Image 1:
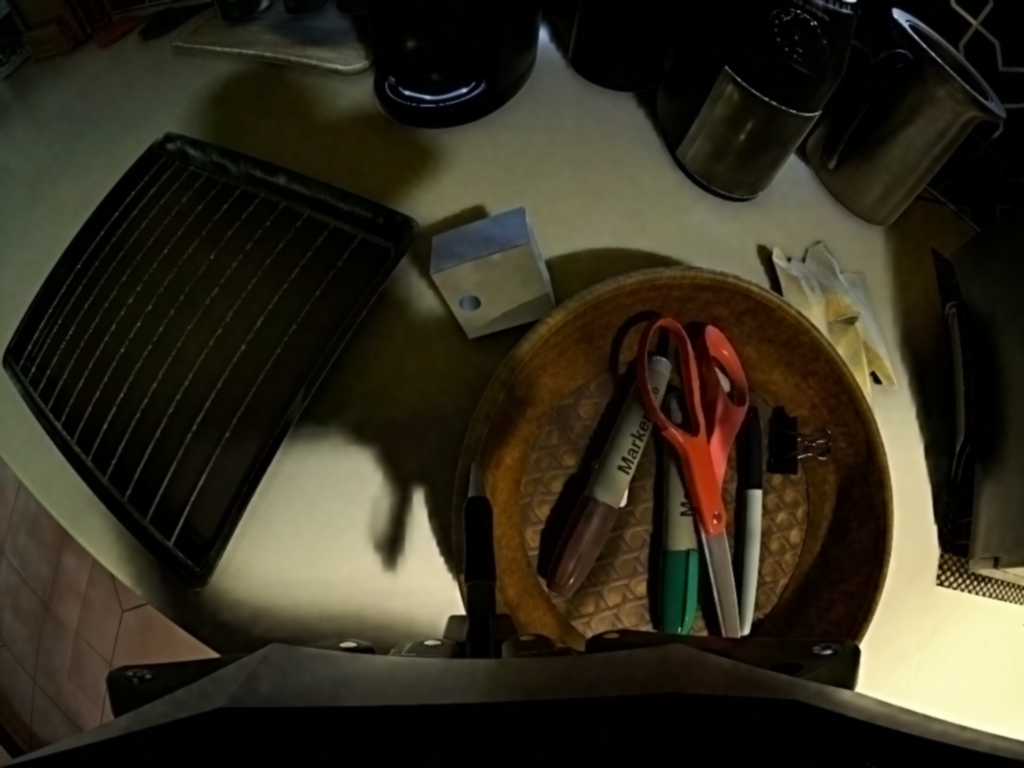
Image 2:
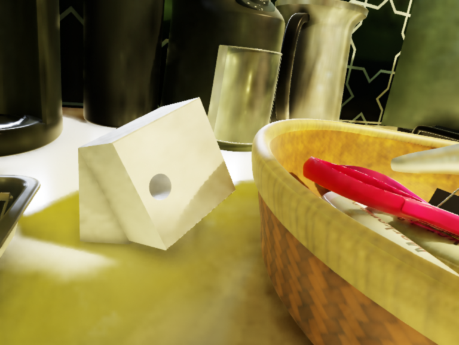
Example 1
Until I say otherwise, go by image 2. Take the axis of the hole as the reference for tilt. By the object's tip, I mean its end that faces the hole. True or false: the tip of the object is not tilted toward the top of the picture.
True

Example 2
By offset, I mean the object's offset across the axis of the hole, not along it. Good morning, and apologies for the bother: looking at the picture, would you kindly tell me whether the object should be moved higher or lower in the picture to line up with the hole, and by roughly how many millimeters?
Lower, by 7 mm

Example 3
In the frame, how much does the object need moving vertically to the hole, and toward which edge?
7 mm, toward the bottom edge
